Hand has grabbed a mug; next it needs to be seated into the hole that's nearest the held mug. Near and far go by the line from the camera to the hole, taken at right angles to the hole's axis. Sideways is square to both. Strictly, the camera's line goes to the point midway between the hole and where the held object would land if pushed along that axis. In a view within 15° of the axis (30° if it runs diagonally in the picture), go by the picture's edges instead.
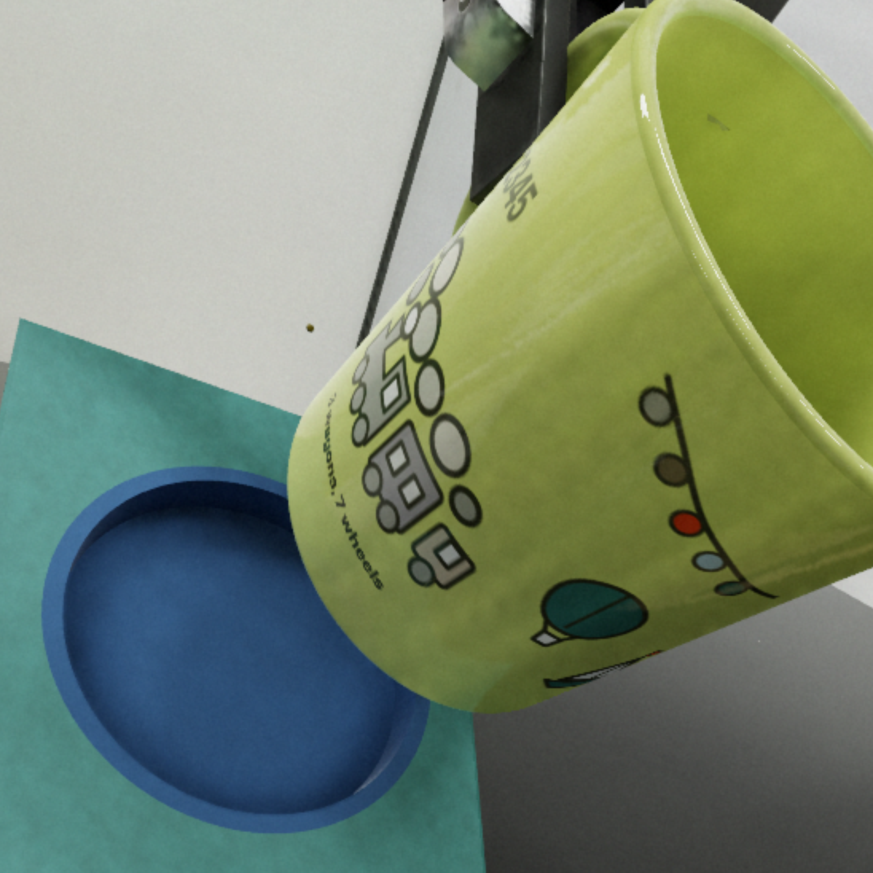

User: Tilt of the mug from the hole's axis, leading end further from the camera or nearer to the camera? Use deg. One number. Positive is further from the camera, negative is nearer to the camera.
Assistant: 3
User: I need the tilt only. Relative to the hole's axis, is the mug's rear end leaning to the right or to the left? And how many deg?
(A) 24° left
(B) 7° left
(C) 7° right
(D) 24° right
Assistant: C
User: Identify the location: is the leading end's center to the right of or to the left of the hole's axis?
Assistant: right
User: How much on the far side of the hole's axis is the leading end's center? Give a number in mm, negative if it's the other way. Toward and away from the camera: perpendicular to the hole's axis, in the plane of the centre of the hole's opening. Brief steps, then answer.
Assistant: Leading end at (450, 536), hole at (256, 635)
Gap along the axis ≈ 36.9 mm
Pushed straight in, it lands at (374, 613)
Its miss has a component of 94.6 px further from the camera
Scale that way ≈ 3.18 px/mm
Offset = 94.6 / 3.18 = 29.7 mm
Final answer: 29.7
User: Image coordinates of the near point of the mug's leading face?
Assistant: (353, 650)
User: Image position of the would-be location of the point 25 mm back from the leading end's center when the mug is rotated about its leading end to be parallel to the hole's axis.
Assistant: (515, 470)
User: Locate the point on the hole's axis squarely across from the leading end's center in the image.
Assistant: (323, 553)
